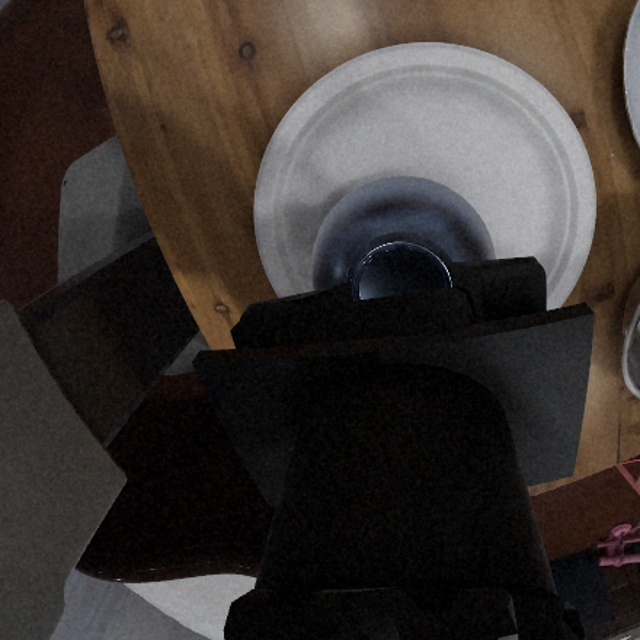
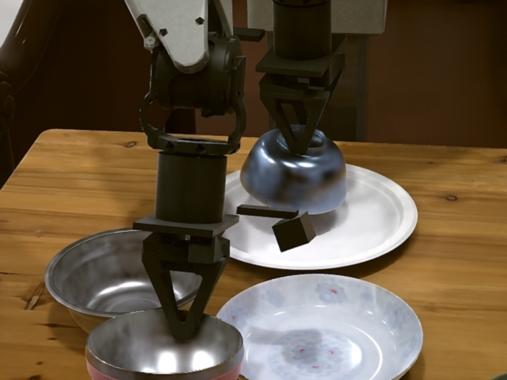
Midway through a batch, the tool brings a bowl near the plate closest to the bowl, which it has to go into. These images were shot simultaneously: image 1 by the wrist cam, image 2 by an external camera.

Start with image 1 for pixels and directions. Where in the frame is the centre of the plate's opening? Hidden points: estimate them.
[430, 227]
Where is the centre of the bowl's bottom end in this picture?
[403, 268]
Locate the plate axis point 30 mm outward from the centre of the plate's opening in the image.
[434, 243]
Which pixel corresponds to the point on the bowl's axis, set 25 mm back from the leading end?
[402, 276]
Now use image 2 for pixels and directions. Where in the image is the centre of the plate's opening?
[304, 210]
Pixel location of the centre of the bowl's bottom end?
[293, 184]
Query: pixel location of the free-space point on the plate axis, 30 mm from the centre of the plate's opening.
[304, 184]
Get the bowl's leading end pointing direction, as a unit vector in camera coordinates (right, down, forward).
[-0.17, 0.84, 0.52]
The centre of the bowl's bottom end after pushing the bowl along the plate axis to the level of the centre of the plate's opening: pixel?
[293, 198]
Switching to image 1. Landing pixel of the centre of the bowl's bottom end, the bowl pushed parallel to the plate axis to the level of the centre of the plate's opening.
[403, 258]
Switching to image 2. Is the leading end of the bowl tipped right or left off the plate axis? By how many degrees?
Left, 11.0°
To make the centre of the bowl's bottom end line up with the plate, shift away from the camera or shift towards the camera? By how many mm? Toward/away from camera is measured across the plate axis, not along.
Towards, 24.6 mm
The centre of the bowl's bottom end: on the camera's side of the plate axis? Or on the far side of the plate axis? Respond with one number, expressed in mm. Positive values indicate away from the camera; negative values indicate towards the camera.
24.6
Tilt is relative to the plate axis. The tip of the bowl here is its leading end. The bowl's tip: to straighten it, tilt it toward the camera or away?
Toward, by 3.5°.
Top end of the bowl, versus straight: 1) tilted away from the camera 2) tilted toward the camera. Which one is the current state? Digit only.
2
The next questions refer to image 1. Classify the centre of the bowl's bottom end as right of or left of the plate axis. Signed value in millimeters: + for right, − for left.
-19.8
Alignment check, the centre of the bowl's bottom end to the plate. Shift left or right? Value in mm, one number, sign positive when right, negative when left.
19.8
